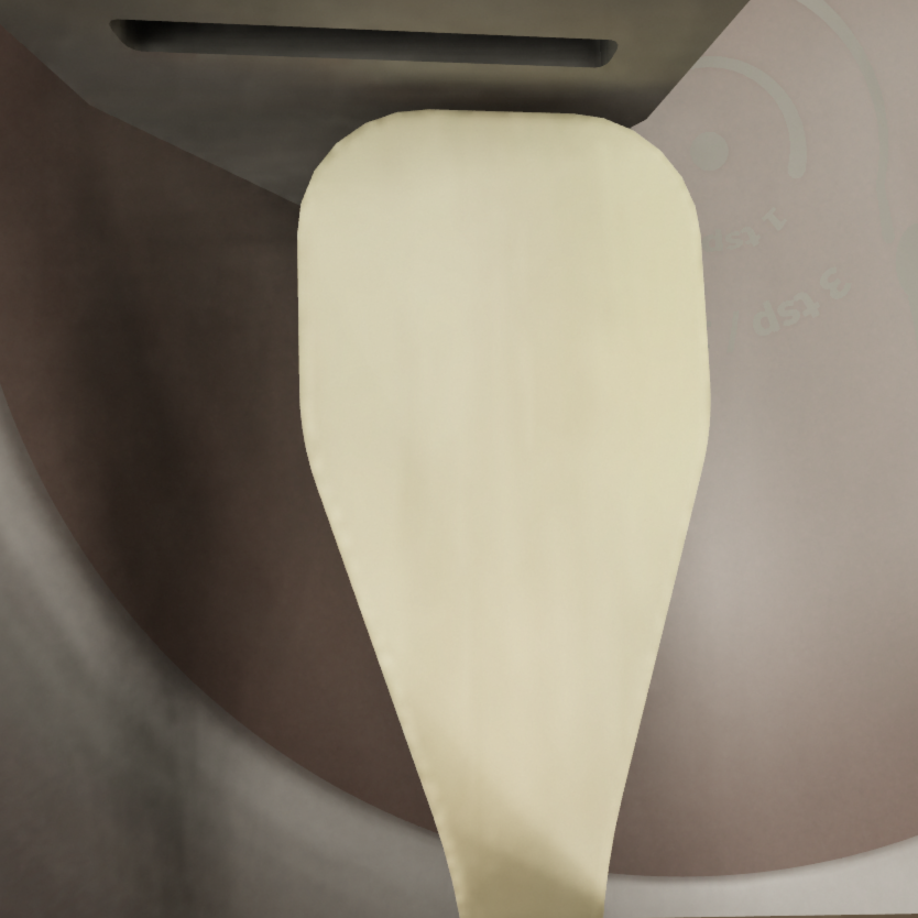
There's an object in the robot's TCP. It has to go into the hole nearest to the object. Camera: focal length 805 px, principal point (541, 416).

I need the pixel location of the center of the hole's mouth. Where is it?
(377, 45)
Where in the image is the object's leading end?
(501, 115)
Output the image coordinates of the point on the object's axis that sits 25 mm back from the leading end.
(514, 465)
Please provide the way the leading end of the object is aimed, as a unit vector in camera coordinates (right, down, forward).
[-0.04, -0.99, 0.10]
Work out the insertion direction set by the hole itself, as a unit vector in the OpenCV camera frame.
[-0.03, -1.00, -0.03]
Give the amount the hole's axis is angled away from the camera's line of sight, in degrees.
67°
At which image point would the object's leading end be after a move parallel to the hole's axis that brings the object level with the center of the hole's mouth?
(500, 84)
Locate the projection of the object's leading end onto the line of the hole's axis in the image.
(378, 80)
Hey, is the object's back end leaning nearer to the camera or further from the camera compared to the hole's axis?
Nearer
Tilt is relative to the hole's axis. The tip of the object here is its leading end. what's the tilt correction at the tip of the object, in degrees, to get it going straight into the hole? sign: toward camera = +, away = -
+7°
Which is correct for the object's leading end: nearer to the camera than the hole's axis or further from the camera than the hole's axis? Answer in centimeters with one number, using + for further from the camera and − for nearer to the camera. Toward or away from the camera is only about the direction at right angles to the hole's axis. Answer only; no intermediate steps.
+0.62
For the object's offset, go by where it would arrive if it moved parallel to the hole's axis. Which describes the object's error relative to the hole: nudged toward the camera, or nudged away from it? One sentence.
It's nudged away from the camera.
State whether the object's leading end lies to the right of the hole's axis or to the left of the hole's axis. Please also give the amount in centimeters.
Right, 0.80 cm
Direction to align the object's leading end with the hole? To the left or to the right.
Left
